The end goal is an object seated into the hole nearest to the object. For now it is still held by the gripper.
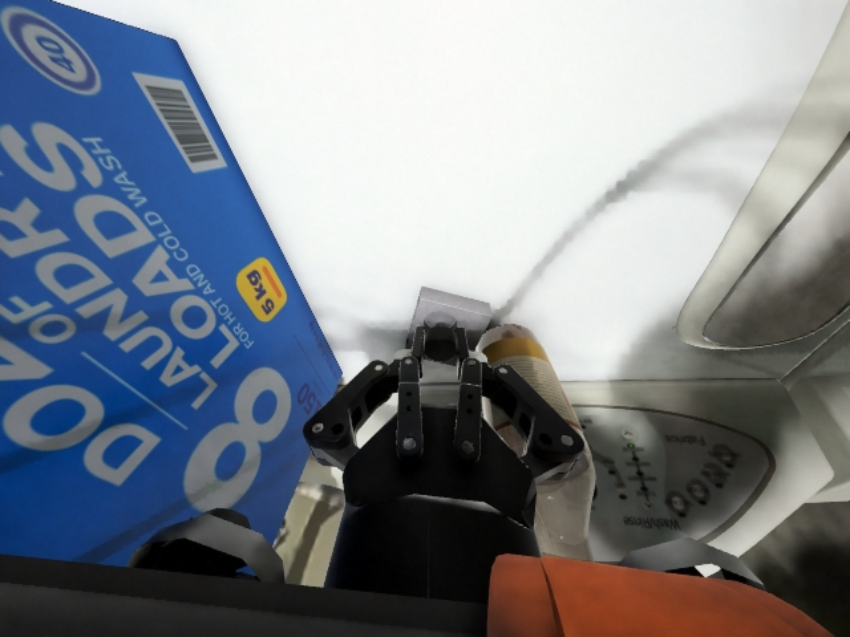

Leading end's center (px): (440, 338)
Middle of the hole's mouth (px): (440, 324)
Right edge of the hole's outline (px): (456, 324)
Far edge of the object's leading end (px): (439, 350)
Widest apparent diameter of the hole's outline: 33 px
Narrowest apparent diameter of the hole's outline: 26 px
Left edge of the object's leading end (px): (423, 337)
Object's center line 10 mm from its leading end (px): (440, 346)
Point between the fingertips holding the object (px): (440, 335)
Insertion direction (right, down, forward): [0.06, -0.61, 0.79]
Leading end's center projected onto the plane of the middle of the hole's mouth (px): (440, 326)
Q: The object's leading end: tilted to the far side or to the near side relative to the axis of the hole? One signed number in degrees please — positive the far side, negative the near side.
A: -2
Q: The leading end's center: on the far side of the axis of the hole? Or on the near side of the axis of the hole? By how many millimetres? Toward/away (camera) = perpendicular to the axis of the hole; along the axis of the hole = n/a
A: Far side, 2.2 mm
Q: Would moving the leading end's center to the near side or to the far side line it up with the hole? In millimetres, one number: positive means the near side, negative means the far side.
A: 2.2
